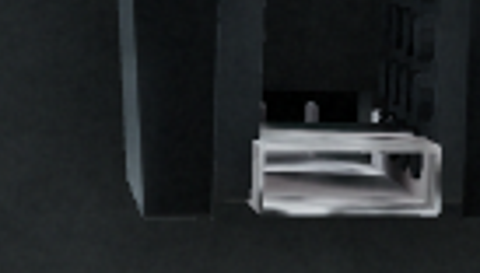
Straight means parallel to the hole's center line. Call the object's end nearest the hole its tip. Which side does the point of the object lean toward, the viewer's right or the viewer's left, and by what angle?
The viewer's left, 6°
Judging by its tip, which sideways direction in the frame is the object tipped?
Left
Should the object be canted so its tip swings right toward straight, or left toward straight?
Right
